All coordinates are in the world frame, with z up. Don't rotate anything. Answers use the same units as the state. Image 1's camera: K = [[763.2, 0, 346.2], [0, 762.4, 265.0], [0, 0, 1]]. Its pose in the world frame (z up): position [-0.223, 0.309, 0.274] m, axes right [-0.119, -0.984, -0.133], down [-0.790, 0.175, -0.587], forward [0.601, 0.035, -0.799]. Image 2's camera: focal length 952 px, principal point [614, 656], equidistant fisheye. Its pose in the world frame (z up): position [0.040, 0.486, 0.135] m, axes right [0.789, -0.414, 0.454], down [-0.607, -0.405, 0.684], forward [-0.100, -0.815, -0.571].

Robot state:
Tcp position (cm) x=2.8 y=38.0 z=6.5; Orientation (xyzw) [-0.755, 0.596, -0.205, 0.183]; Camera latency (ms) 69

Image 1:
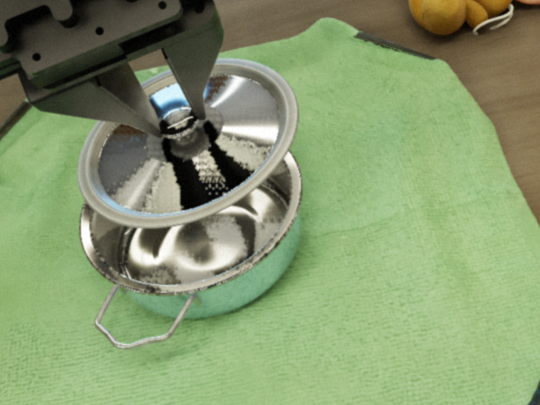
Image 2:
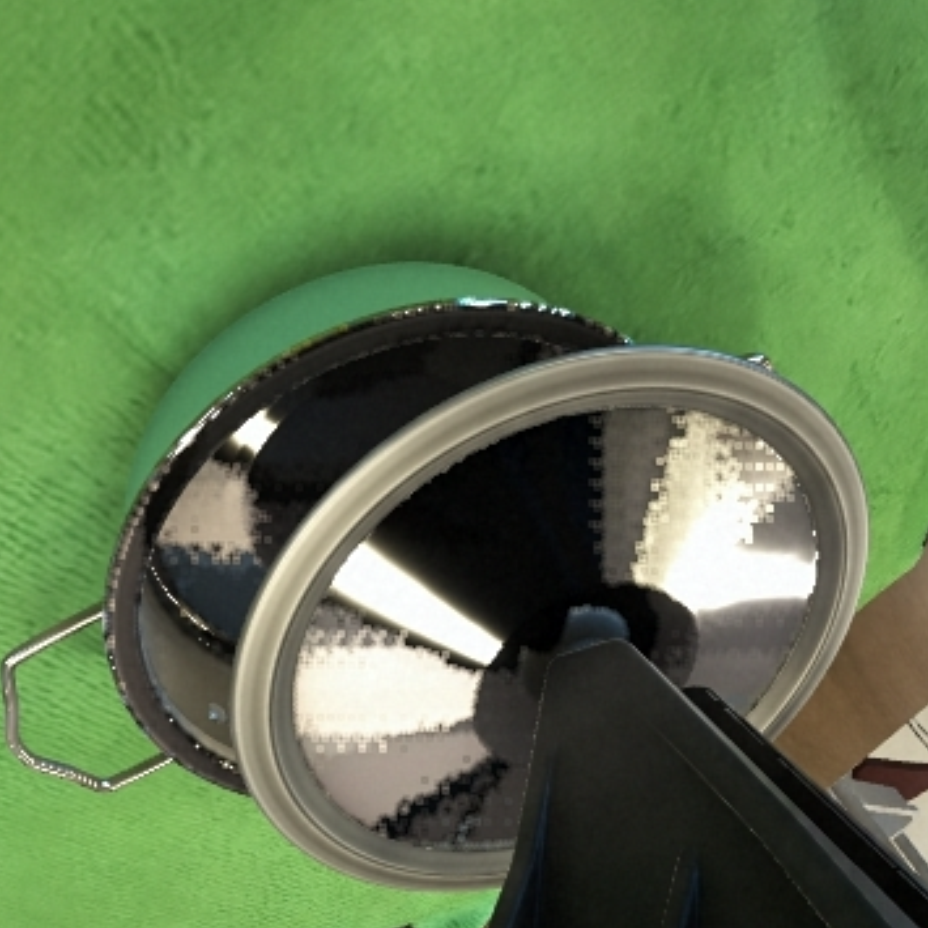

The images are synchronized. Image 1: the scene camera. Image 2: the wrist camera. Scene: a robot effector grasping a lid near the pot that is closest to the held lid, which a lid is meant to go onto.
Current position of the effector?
x=2.8 y=38.0 z=6.5
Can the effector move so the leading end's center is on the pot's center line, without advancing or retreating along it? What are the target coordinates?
x=1.5 y=38.6 z=6.5
